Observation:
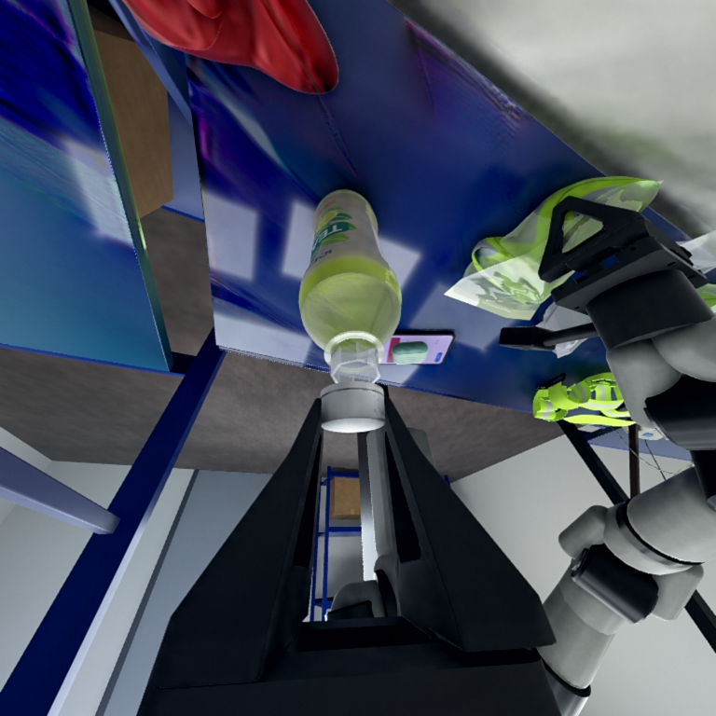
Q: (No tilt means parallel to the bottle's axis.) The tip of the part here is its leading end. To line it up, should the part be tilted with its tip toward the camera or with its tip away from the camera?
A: Tilt it 14° with its tip away from the camera.

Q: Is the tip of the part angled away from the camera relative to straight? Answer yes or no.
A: no

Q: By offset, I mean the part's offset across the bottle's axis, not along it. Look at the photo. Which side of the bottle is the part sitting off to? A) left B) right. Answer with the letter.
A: A

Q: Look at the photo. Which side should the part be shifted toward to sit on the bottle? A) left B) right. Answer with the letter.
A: B

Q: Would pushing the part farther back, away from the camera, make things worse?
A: Yes
